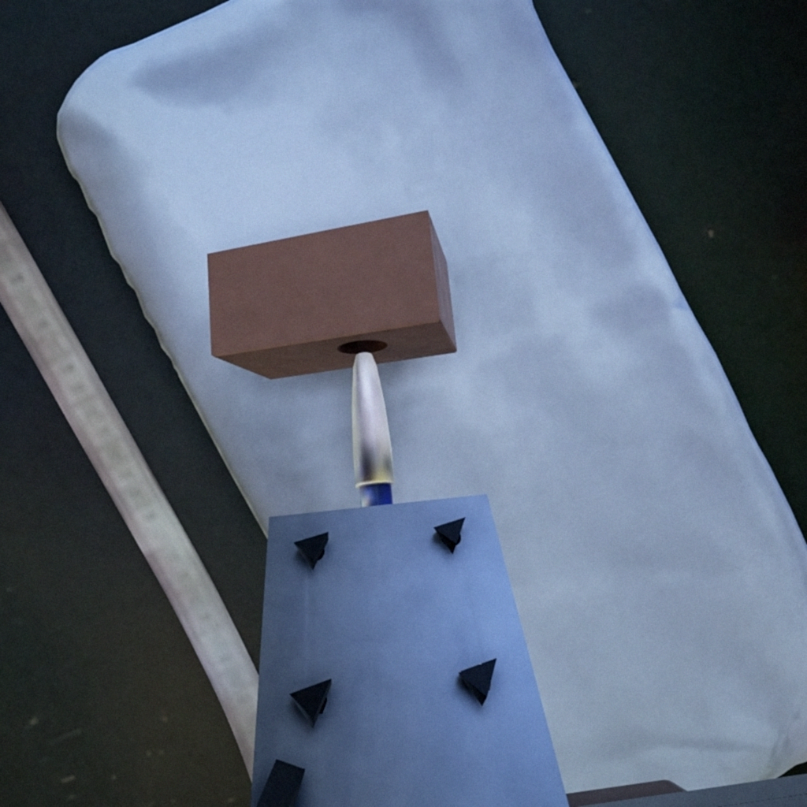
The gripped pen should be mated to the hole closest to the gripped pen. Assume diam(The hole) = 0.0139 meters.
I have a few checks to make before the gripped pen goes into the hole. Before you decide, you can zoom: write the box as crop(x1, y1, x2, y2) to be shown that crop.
crop(310, 300, 470, 460)
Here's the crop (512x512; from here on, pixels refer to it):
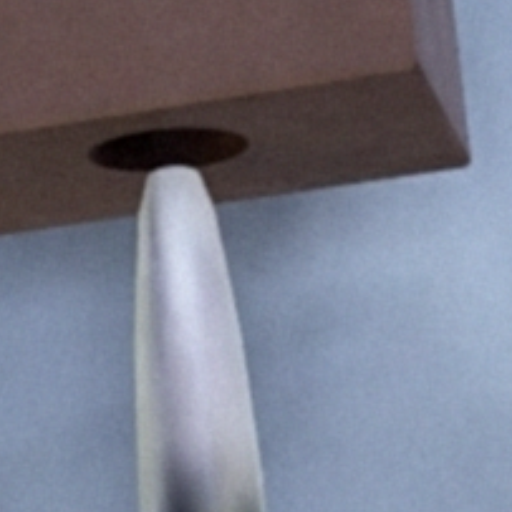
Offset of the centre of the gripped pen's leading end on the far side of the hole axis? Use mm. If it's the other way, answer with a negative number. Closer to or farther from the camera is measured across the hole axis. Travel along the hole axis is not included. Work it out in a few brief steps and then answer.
Leading end at [172, 171], hole at [168, 150]
Gap along the axis ≈ 2.3 mm
Pushed straight in, it lands at [170, 145]
Its miss has a component of 4.7 px closer to the camera
Scale that way ≈ 3.11 px/mm
Offset = 4.7 / 3.11 = 1.5 mm
Final answer: -1.5
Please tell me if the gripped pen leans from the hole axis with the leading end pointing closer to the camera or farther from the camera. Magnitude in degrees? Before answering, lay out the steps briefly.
If it were straight, the gripped pen would be seen about 75° from end-on
It's seen about 68° from end-on
Its back end leans 75 - 68 = 7° closer to the camera, so its leading end points farther from the camera
Final answer: 7 deg farther
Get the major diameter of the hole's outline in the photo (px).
162
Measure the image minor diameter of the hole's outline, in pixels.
43
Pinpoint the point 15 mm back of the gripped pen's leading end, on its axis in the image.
[187, 339]
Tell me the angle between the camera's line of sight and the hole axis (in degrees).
75
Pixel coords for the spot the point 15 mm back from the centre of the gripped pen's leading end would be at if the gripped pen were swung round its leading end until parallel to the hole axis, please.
[187, 345]
